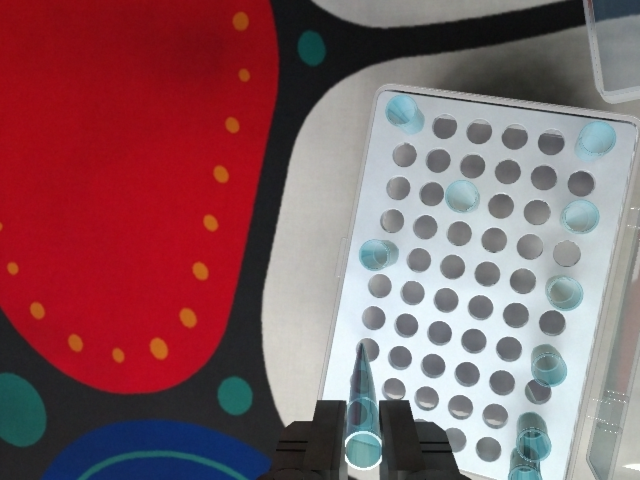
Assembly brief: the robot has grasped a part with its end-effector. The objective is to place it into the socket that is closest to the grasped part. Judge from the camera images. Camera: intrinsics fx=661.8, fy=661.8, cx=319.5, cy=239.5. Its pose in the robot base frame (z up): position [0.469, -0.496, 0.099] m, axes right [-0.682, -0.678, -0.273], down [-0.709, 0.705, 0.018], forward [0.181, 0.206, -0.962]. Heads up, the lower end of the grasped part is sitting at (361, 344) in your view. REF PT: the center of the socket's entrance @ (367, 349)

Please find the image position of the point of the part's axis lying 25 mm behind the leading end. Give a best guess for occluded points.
(362, 372)

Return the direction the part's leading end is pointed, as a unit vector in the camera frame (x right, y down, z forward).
[0.06, -0.16, 0.99]

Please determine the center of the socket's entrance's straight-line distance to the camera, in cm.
21.5 cm

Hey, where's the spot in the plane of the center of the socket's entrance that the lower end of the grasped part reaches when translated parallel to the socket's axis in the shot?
(362, 344)

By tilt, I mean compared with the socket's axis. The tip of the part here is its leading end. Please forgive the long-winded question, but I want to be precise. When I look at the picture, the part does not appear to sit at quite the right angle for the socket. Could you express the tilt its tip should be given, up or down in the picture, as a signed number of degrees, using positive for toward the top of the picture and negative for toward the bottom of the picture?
-8.3°

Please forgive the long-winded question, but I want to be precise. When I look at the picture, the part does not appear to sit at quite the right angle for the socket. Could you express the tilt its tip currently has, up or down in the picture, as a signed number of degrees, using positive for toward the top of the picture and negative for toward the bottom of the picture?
+8.3°

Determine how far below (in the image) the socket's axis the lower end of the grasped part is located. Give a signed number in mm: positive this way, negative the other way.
-1.7

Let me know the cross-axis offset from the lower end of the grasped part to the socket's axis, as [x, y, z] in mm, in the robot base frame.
[-2.4, 0.1, 0.0]

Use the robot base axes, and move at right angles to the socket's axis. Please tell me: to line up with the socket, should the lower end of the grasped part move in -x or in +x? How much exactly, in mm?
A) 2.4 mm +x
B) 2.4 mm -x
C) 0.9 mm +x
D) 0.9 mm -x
B

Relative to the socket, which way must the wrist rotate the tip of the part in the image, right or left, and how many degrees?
Right, 12.4 degrees
